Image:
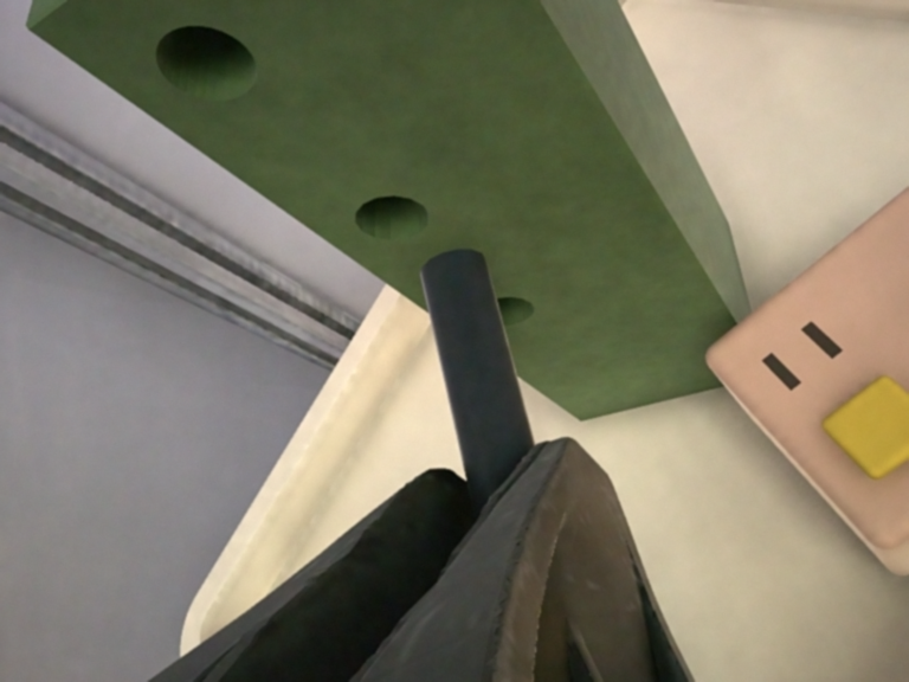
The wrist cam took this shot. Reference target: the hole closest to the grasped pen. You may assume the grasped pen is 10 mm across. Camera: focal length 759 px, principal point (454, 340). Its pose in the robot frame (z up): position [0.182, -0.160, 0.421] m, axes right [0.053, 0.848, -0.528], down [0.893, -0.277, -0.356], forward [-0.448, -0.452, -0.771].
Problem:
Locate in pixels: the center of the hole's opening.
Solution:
(392, 218)
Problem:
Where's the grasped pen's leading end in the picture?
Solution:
(453, 267)
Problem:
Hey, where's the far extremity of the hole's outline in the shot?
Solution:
(394, 240)
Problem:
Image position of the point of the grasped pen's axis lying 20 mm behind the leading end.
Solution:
(483, 391)
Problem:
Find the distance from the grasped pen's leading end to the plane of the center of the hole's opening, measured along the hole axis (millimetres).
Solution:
11 mm
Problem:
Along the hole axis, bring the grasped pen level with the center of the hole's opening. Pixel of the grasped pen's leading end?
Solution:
(449, 209)
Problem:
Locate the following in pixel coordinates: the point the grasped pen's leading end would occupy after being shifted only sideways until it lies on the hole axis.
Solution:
(393, 276)
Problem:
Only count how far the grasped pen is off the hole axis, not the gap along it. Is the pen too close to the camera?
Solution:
Yes.
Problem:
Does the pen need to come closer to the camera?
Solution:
No.
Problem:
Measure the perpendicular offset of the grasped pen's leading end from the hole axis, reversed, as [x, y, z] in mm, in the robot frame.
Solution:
[0.0, -8.6, 3.1]
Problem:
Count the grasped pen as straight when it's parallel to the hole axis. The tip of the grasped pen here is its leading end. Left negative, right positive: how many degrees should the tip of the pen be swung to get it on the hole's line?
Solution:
9.2°
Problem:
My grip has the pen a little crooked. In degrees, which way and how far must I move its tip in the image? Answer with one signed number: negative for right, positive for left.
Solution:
-9.2°
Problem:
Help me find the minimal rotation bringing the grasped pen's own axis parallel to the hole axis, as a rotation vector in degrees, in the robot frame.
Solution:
[0, -7, -6]
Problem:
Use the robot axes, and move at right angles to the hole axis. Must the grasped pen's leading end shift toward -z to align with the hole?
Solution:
No
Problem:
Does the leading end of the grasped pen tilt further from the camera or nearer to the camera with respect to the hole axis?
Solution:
Nearer
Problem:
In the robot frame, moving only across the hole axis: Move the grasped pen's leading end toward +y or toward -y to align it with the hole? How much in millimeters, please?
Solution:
-y, 9 mm
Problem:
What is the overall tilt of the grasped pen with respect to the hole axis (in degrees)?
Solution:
9.5°
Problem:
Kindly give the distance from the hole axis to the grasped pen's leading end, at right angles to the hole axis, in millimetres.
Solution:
9 mm
